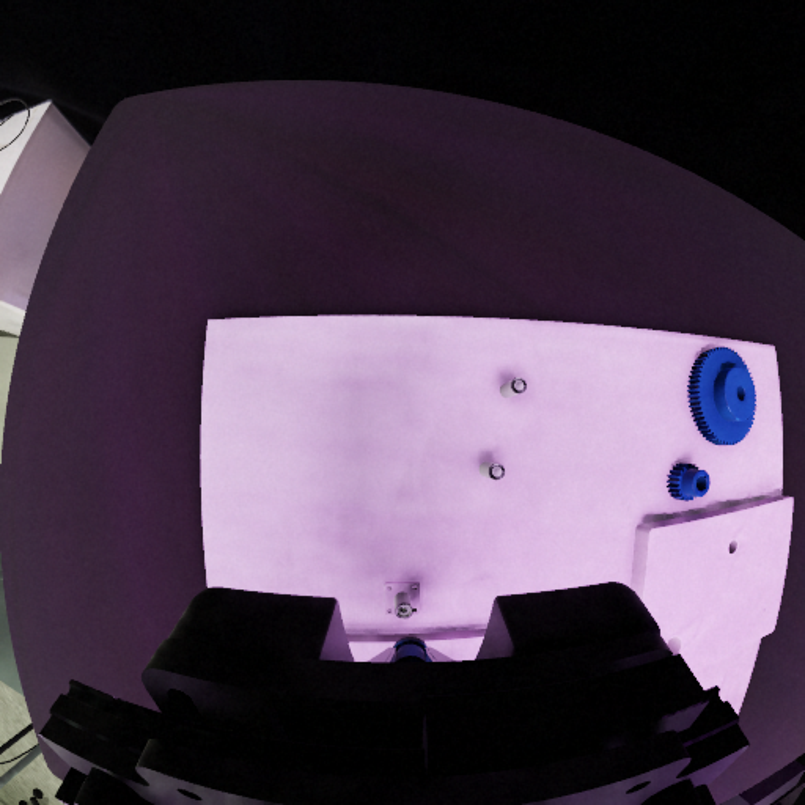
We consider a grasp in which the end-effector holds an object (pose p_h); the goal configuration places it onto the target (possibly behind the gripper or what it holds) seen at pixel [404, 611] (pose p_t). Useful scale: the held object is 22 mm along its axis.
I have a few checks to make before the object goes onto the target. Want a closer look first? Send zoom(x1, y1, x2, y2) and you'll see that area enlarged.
zoom(350, 550, 510, 710)
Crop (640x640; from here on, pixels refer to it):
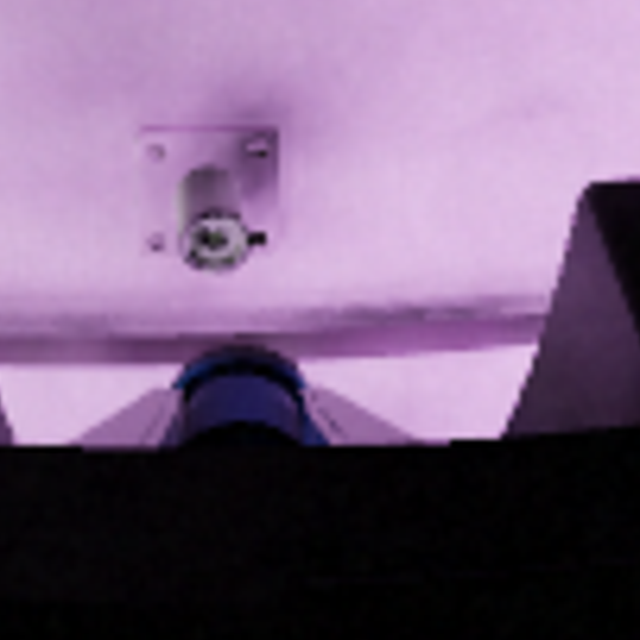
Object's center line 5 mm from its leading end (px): [240, 425]
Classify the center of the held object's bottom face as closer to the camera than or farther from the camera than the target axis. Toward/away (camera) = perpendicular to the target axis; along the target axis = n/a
Farther
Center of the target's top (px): [215, 244]
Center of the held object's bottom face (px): [240, 400]
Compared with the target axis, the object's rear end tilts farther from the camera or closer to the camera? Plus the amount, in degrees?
Farther, 2 degrees
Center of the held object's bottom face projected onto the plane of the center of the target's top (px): [223, 293]
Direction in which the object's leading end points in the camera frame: [0.01, 0.06, 1.00]
